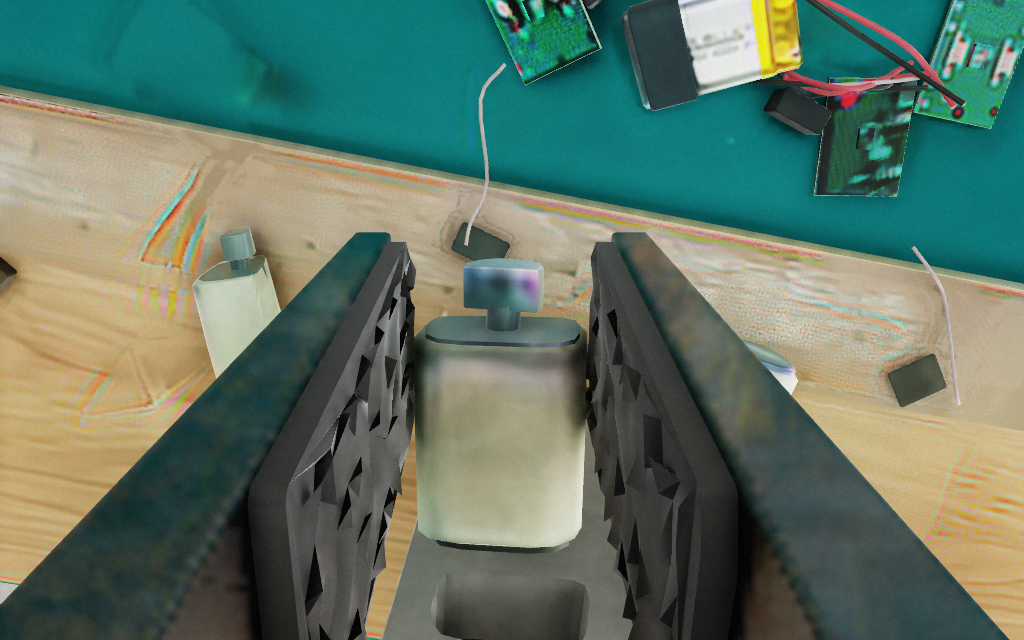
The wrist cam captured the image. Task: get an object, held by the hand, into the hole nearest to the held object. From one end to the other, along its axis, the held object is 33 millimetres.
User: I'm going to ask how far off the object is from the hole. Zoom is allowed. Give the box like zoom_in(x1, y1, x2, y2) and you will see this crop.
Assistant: zoom_in(190, 40, 790, 640)
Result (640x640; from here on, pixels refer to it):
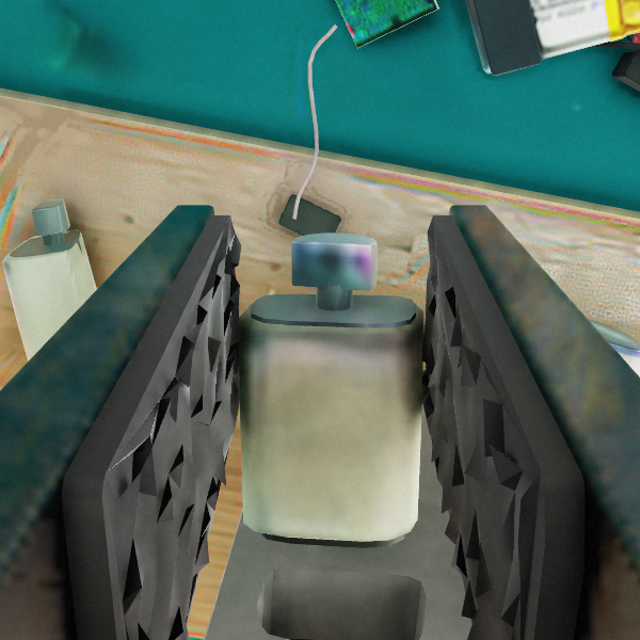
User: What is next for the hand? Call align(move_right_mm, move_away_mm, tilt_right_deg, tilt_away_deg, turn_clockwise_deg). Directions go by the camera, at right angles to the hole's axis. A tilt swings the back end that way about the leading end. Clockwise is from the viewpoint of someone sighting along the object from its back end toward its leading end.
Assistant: align(2.2, 4.1, 4, -4, 0)
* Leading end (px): (331, 523)
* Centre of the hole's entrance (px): (342, 606)
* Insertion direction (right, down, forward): [-0.07, 0.94, 0.33]
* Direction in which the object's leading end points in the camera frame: [-0.01, 0.97, 0.26]
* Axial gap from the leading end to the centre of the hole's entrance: 15 mm
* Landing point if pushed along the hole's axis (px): (323, 627)
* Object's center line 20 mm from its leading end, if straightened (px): (343, 366)
